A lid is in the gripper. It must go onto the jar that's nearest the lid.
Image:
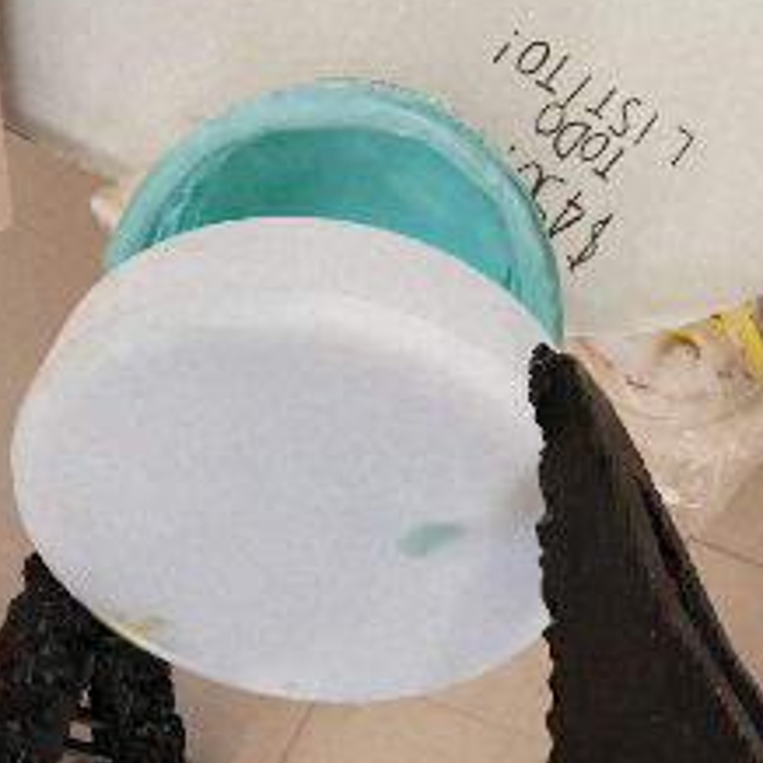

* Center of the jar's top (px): [327, 332]
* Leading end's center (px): [310, 451]
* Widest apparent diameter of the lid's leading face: 541 px
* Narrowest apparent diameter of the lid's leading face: 394 px
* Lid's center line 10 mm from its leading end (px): [298, 508]
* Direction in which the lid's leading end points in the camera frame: [0.23, -0.52, 0.82]
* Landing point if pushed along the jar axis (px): [321, 412]
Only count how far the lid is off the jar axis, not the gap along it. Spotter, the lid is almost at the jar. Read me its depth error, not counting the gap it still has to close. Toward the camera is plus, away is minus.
-11 mm
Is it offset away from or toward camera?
Away
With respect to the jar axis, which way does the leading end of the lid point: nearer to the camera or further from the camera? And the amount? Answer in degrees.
24.3° nearer
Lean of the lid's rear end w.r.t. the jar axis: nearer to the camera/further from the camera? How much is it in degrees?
24.3° further
